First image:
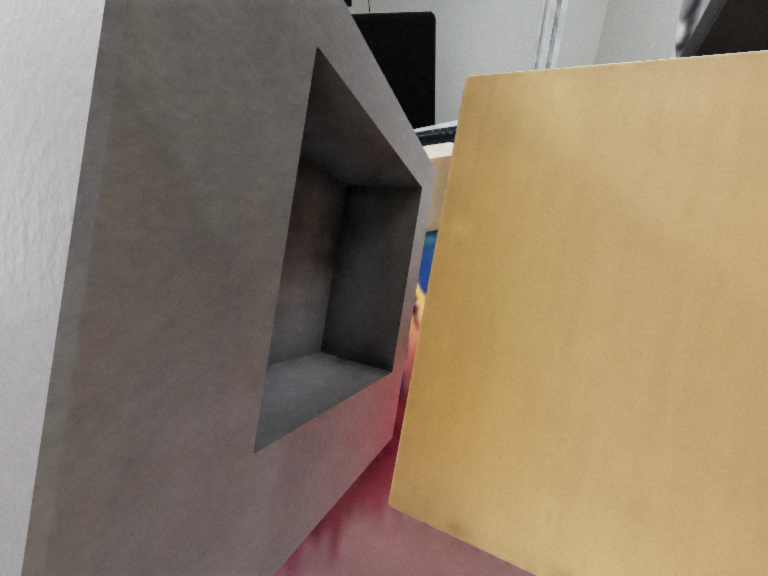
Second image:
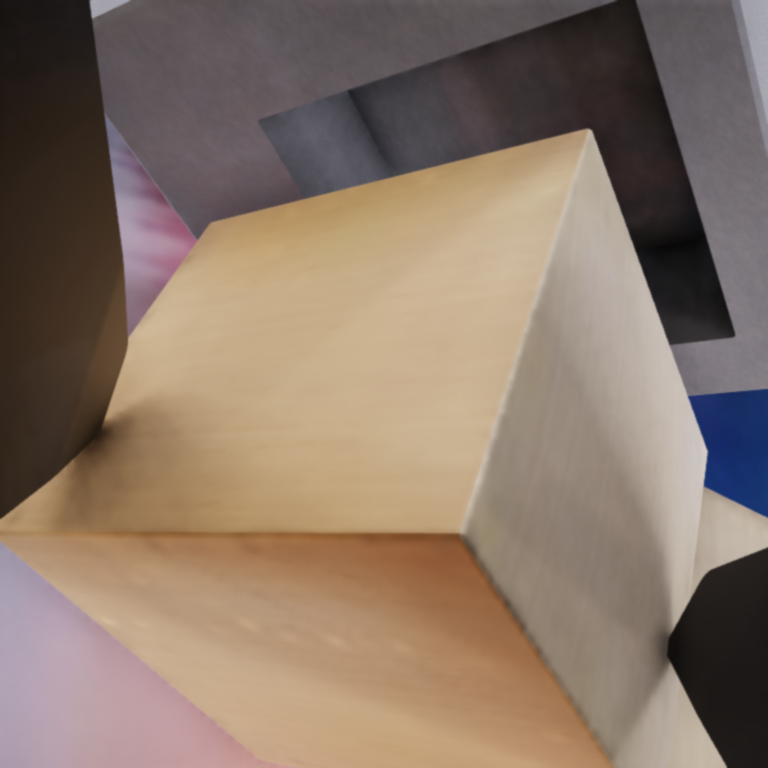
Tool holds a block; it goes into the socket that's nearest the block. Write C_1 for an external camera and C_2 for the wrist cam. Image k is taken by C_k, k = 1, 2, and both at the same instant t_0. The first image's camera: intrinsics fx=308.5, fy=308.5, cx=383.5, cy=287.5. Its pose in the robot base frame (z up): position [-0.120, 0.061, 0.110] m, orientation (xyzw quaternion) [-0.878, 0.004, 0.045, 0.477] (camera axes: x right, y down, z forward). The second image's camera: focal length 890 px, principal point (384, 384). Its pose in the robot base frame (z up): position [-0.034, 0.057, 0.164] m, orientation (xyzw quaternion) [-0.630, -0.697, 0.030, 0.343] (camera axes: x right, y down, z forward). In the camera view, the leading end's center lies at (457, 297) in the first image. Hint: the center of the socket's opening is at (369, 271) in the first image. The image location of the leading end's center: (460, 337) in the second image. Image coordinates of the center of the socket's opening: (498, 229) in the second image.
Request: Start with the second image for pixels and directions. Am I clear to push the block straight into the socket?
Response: Not yet. Move the block 4.7 mm nearer to the camera. Then push it straight in.
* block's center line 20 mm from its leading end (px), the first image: (558, 315)
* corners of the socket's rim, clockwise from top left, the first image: (316, 45), (422, 187), (392, 372), (252, 454)
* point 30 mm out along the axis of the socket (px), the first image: (503, 291)
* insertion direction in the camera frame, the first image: [-0.91, -0.15, 0.37]
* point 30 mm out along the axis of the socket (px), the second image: (451, 360)
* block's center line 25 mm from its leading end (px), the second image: (411, 466)
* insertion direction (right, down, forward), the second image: [0.30, -0.72, 0.62]
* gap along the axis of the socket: 20.8 mm
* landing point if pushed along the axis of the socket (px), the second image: (491, 250)
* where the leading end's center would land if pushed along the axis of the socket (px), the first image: (373, 283)
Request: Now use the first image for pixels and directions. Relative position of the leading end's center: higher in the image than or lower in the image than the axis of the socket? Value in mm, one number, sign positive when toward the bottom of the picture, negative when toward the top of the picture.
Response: +2.8
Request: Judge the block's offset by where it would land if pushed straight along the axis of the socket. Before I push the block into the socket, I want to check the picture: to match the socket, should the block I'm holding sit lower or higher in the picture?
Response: higher
